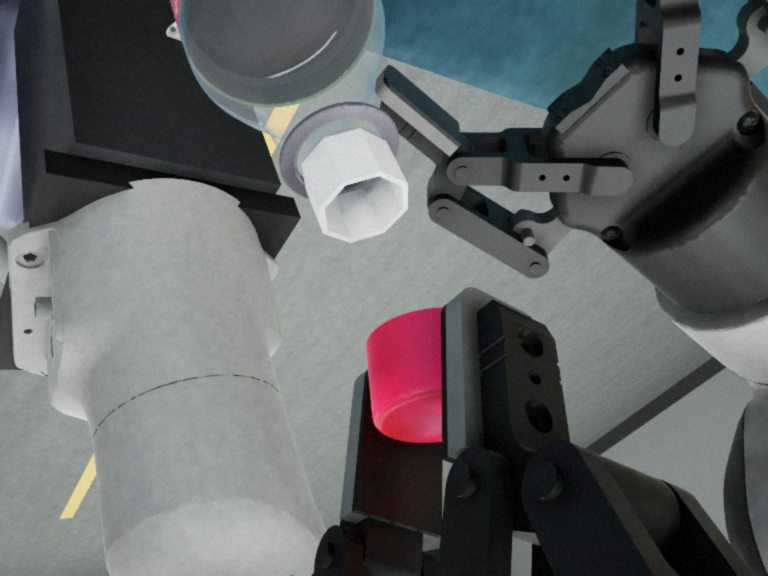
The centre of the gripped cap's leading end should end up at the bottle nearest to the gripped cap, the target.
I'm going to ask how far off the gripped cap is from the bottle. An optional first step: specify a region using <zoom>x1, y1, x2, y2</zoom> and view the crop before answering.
<zoom>180, 60, 610, 490</zoom>
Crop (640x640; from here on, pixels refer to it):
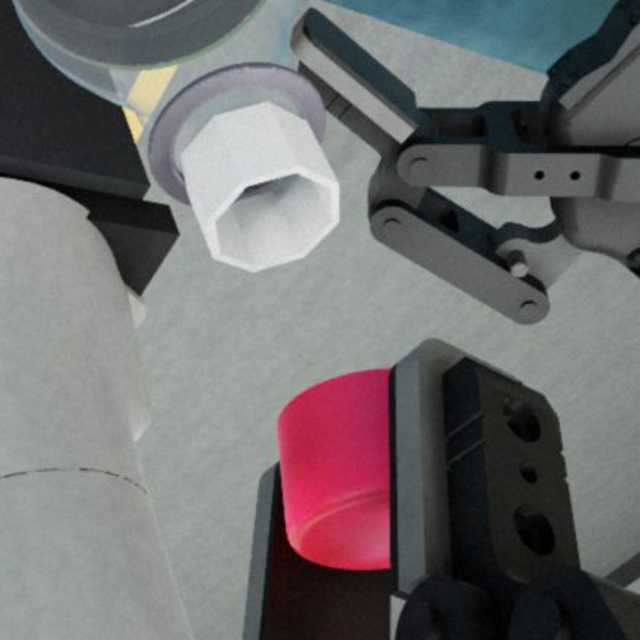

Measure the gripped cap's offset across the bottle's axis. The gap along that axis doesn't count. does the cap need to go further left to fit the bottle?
yes

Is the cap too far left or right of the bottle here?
right

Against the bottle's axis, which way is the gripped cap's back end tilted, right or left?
Left

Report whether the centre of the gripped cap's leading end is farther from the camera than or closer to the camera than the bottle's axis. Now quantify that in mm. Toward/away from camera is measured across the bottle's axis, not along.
Farther, 9.6 mm

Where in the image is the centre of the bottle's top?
(275, 221)

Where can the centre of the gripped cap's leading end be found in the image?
(372, 419)

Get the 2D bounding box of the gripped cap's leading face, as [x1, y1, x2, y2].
[277, 368, 468, 463]

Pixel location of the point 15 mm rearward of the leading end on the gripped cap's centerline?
(386, 509)

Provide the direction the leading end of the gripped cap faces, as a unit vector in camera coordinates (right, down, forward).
[-0.10, -0.83, 0.55]

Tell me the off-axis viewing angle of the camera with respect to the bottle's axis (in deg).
50°

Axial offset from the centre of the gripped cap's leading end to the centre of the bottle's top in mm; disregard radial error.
36.1 mm

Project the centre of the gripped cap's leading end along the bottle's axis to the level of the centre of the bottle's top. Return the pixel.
(295, 251)
